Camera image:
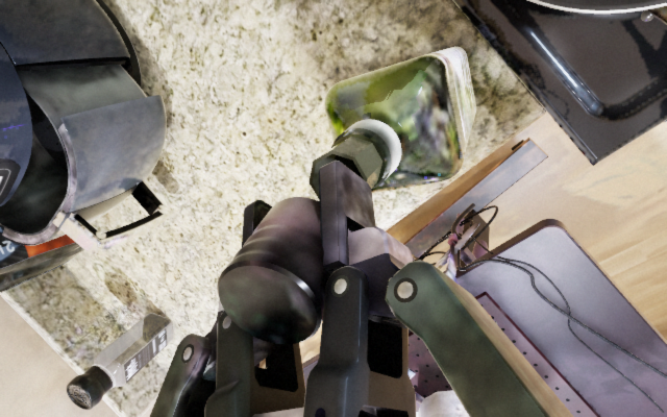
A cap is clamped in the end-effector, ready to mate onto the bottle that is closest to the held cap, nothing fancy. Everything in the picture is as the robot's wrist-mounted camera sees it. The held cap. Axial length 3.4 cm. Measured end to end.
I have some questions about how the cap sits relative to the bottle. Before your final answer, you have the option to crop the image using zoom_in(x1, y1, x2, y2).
zoom_in(180, 120, 460, 400)
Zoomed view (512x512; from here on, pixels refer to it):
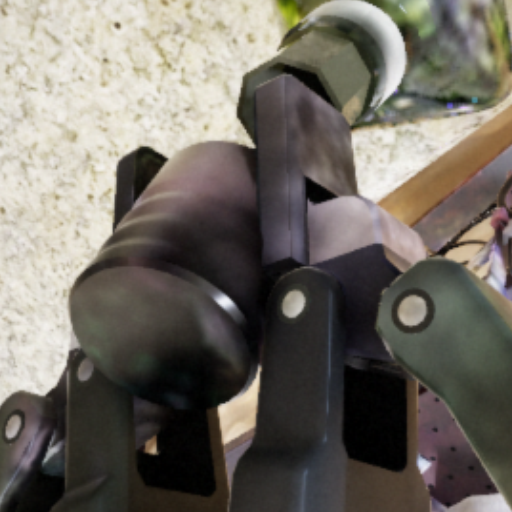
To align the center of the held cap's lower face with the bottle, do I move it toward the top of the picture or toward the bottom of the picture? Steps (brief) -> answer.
Leading end at (232, 212), bottle at (287, 111)
Gap along the axis ≈ 33.8 mm
Pushed straight on, it lands at (292, 148)
Its miss has a component of 36.4 px toward the bottom of the picture
Scale that way ≈ 4.15 px/mm
Offset = 36.4 / 4.15 = 8.8 mm
Answer: up
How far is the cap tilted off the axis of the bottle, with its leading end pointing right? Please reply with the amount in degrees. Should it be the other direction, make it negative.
-5
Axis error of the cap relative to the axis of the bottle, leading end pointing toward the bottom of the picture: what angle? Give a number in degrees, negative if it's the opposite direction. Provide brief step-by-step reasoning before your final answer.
Leading end at (232, 212)
30 mm back along its center line: (170, 322)
If it were straight, that would be at (152, 297)
The difference has a component of 24.0 px toward the bottom of the picture
At about 5.48 px/mm, that's 24.0 / 5.48 = 4.4 mm
Its back end leans asin(4.4 / 30) = 8° that way, so its leading end points toward the top of the picture
Answer: -8
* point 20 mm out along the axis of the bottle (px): (253, 142)
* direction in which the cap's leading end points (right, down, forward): [0.27, -0.51, 0.82]
